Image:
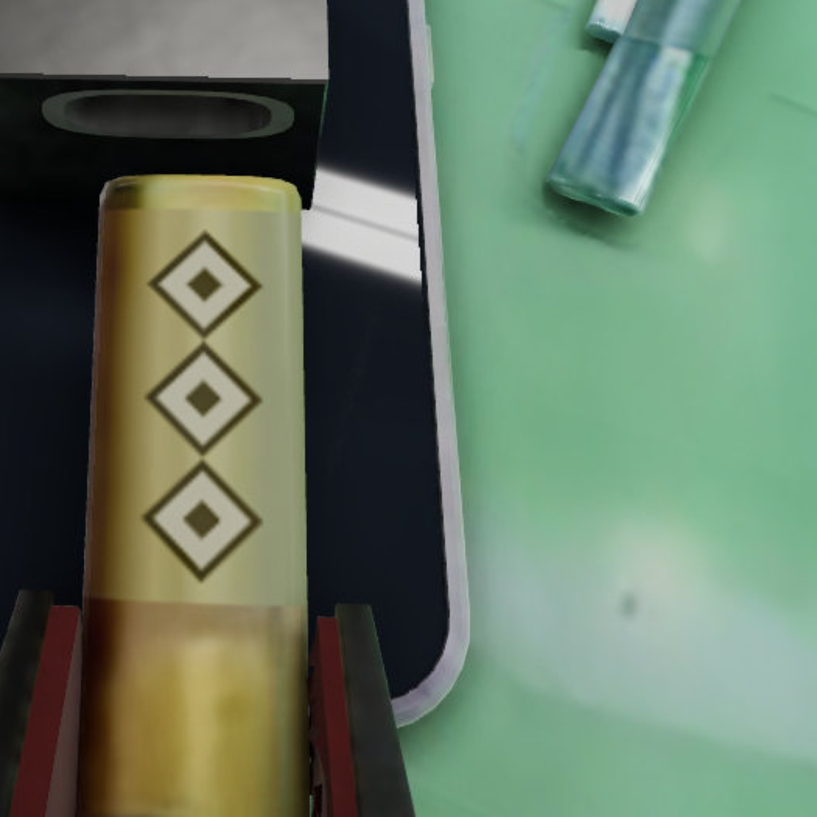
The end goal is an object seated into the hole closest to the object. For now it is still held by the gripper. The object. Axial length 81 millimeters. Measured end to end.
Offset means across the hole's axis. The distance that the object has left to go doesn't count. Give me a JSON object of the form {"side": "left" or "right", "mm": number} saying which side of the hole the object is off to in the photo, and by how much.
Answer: {"side": "right", "mm": 4}
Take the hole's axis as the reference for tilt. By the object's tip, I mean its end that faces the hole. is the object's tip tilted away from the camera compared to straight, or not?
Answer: no
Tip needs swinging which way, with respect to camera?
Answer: Away from the camera.
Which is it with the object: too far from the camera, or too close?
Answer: Too close to the camera, 6 mm.
